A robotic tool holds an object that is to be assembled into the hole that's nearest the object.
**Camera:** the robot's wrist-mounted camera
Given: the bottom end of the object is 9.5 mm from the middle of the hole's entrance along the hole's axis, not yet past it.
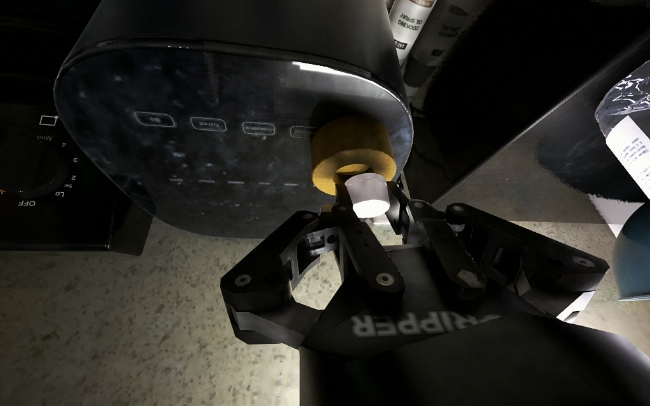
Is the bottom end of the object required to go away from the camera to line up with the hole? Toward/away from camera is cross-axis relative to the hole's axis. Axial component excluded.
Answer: yes

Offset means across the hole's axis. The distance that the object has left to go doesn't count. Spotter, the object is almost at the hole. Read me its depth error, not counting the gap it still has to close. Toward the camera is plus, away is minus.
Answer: +3.1 mm

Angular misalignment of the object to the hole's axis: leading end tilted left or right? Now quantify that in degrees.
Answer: 0 degrees

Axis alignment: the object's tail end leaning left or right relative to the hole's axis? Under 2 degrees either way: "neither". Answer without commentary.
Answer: neither
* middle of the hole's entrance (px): (353, 176)
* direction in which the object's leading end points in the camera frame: [-0.05, -0.90, 0.44]
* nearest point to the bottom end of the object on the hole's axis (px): (355, 188)
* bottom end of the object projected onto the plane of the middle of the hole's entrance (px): (362, 173)
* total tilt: 1 degree
